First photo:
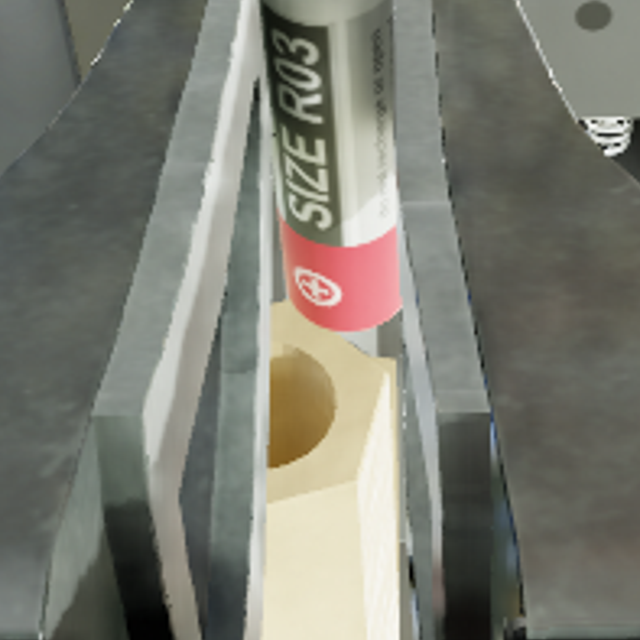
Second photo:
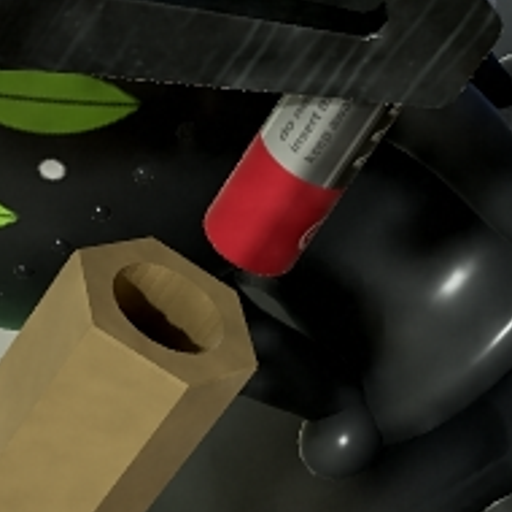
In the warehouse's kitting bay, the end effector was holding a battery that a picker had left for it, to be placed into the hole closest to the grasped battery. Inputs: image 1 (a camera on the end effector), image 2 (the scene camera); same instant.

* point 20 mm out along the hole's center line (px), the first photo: (242, 268)
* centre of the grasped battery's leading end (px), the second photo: (241, 252)

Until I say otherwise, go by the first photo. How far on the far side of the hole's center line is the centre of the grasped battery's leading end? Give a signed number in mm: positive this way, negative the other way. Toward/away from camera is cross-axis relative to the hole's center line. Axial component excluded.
-1
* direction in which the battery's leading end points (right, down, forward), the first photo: [0.09, 0.54, 0.84]
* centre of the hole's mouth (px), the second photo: (169, 307)
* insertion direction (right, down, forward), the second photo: [-0.60, 0.69, 0.40]
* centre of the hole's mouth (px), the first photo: (259, 404)
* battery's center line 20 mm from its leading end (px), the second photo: (338, 107)
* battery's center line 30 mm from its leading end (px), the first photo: (332, 59)

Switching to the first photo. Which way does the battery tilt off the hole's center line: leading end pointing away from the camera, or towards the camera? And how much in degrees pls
away, 2°

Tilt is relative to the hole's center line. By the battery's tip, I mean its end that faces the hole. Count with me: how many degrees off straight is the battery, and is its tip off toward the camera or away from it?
2 degrees, away from the camera.

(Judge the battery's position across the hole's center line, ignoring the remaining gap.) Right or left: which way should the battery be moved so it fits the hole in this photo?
left

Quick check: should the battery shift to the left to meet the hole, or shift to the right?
It should shift to the left.
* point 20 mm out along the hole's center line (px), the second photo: (262, 180)
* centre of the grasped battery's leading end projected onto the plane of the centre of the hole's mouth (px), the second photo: (163, 357)
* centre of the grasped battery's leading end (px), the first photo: (349, 291)
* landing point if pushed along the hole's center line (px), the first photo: (356, 401)
